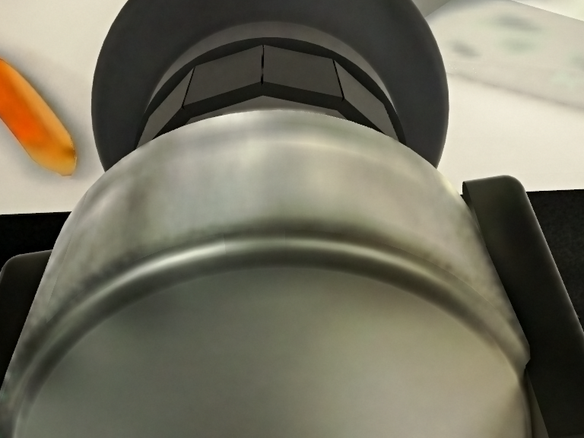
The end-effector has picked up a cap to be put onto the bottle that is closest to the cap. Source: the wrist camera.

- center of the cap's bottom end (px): (272, 311)
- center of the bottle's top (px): (271, 230)
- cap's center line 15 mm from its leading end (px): (276, 403)
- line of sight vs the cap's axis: 36 degrees
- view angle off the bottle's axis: 25 degrees
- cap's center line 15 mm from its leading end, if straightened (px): (271, 389)
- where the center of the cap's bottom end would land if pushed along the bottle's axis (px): (273, 210)
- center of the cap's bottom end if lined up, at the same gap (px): (269, 334)
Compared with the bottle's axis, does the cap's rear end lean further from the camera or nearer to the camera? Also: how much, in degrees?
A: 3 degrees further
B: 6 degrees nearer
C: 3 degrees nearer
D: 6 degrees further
D
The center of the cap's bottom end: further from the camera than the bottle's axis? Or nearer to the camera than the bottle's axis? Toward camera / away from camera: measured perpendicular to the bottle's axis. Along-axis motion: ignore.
nearer
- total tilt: 7 degrees
